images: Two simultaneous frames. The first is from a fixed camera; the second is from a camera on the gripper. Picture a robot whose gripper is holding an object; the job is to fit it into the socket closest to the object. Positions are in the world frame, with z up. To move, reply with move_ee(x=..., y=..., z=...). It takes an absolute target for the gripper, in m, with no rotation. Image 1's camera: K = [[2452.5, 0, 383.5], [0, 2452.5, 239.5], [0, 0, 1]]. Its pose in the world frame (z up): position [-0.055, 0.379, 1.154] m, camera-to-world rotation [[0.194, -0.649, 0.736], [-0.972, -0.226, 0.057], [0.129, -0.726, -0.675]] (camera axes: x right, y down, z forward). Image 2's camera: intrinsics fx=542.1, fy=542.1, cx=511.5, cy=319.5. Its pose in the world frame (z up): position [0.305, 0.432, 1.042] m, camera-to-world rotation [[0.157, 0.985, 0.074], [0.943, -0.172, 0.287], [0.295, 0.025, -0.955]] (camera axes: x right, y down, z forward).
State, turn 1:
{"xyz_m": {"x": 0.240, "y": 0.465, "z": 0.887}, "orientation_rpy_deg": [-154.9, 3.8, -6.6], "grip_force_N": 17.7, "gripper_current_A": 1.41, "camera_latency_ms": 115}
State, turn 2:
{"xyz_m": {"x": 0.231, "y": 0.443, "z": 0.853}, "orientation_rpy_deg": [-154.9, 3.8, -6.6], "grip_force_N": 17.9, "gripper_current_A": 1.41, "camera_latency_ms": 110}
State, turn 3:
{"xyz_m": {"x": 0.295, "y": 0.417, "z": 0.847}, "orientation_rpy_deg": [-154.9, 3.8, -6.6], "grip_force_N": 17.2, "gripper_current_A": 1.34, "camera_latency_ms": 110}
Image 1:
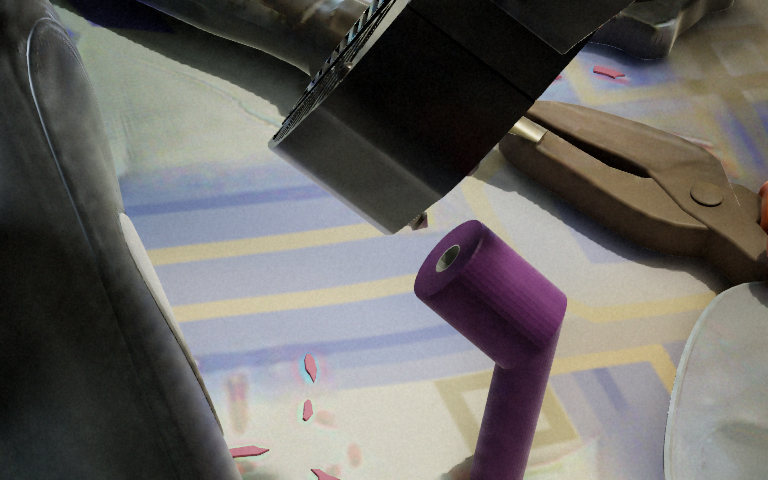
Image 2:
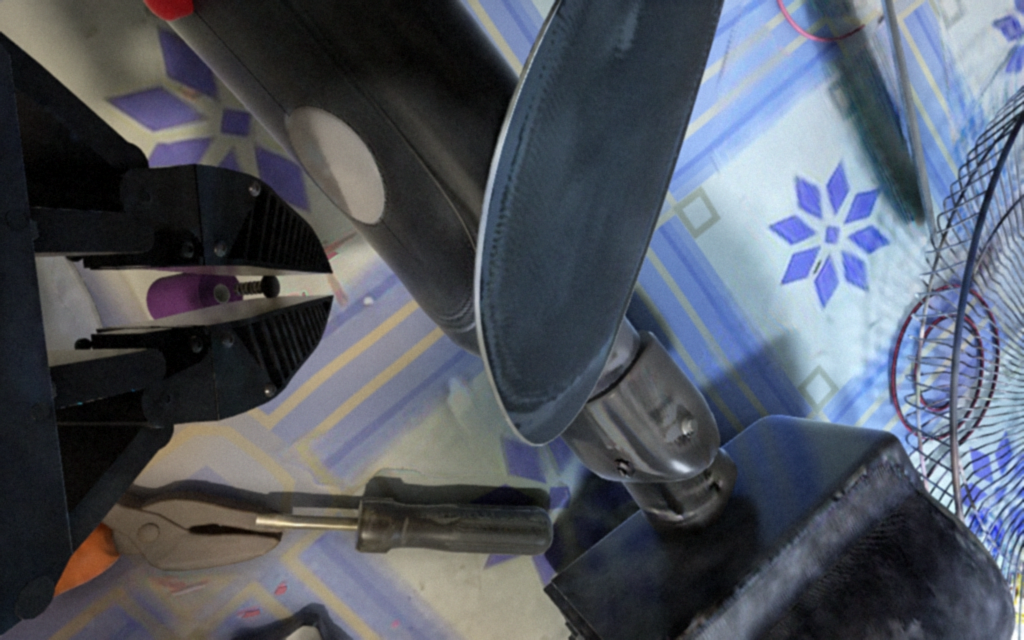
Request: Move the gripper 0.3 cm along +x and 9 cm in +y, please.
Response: move_ee(x=0.298, y=0.507, z=0.847)

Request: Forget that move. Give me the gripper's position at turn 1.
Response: {"x": 0.240, "y": 0.465, "z": 0.887}

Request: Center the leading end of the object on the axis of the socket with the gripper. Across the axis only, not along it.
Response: move_ee(x=0.295, y=0.419, z=0.845)
